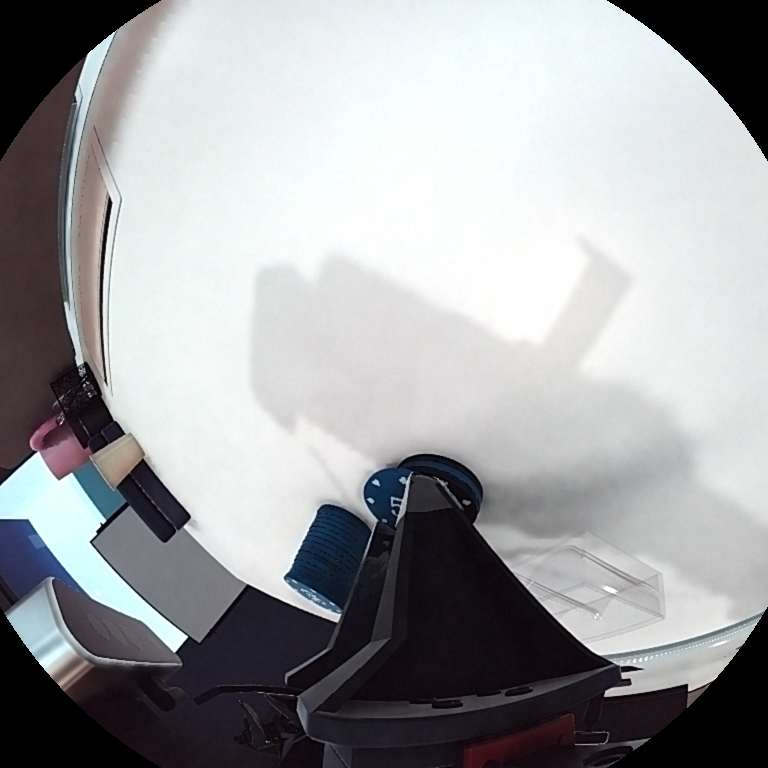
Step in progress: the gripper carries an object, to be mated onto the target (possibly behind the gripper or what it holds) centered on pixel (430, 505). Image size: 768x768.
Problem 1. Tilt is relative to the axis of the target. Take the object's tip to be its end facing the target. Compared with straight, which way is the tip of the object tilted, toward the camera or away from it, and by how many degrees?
Away from the camera, 3.4°
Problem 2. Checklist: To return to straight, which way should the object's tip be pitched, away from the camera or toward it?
The tip should be pitched 3.4° toward the camera.
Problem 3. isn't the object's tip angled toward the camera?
no
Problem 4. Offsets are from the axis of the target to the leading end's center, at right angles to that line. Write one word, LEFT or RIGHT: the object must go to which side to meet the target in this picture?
RIGHT
